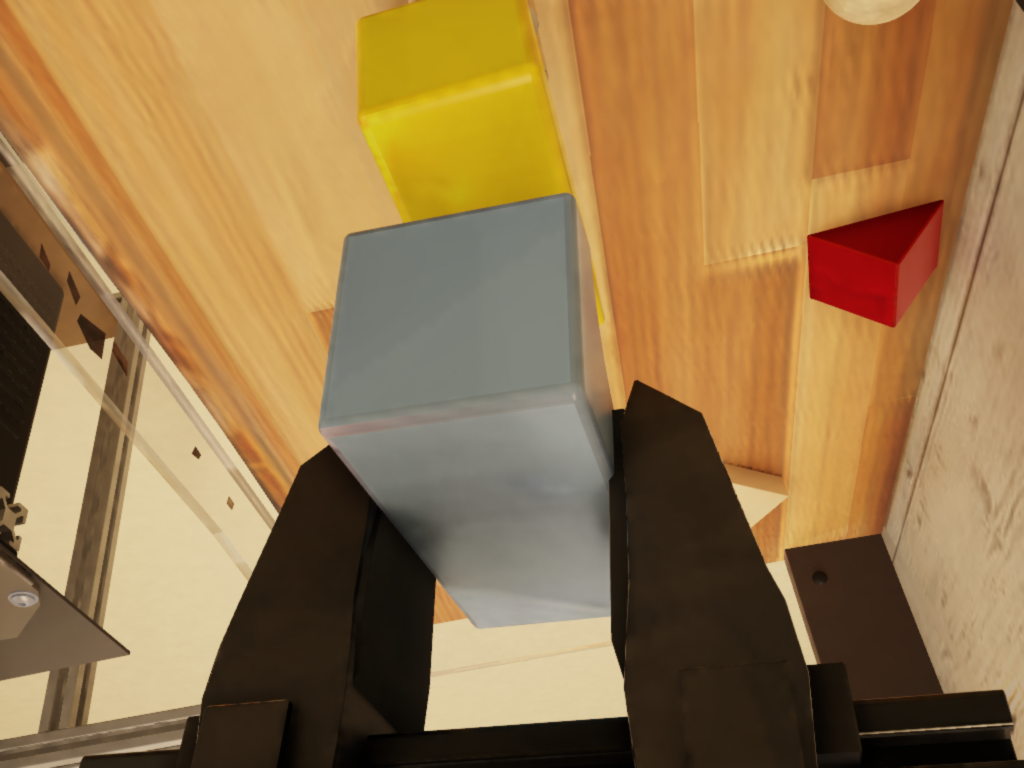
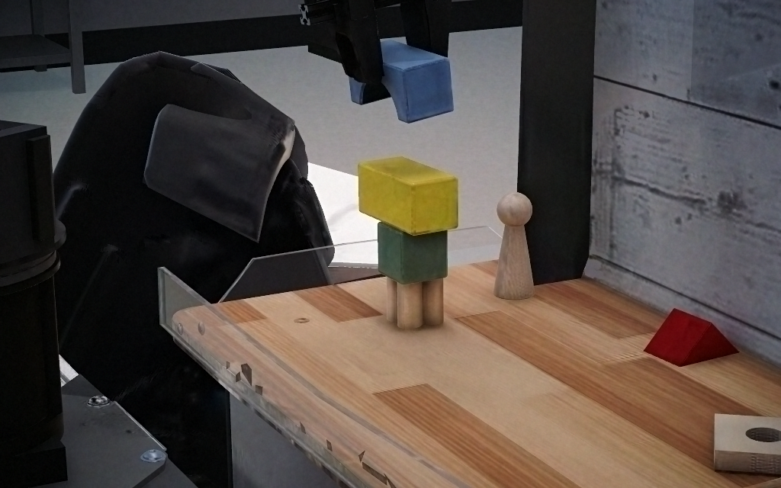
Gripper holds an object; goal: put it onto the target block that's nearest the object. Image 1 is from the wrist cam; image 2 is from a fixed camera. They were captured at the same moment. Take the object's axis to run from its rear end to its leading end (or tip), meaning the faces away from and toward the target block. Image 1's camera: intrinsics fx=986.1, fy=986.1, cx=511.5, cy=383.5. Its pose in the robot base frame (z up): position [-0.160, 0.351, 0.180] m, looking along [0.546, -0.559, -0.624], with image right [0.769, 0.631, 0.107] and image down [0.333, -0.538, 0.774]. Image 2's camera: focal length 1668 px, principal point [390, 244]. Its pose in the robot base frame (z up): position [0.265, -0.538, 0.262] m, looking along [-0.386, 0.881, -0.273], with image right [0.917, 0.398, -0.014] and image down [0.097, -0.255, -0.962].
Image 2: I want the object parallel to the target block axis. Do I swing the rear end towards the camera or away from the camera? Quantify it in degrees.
Away, 6°

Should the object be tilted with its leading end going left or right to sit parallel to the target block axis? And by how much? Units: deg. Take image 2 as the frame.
Left, 5°

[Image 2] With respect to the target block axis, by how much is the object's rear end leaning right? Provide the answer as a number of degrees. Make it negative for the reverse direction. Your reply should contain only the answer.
-5

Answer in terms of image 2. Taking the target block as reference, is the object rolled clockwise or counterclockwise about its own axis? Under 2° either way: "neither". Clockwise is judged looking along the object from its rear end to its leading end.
neither

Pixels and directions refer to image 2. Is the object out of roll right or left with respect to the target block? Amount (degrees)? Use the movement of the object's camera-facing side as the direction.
Right, 1°

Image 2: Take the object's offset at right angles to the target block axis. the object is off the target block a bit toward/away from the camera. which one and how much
away, 7.3 mm

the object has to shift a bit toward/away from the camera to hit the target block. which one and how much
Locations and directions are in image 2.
toward, 7.3 mm

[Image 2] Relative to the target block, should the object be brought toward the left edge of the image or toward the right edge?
It should be brought toward the right edge.

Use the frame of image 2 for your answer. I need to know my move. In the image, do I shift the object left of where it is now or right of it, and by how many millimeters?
Right of it, 2.3 mm
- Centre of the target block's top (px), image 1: [497, 237]
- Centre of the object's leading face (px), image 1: [517, 352]
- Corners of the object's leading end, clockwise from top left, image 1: [341, 229], [573, 185], [648, 444], [479, 467]
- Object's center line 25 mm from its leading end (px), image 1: [517, 507]
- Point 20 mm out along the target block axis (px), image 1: [509, 323]
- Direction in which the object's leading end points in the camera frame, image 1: [0.00, -0.82, 0.57]
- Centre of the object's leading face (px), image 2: [401, 106]
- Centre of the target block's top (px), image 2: [406, 168]
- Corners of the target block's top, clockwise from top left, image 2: [356, 161], [402, 155], [459, 176], [412, 183]
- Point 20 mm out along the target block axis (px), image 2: [406, 132]
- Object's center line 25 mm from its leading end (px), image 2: [397, 61]
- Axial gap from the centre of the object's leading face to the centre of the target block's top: 3.27 cm
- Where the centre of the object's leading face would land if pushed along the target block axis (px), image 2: [402, 165]
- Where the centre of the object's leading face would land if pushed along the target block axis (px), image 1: [495, 203]
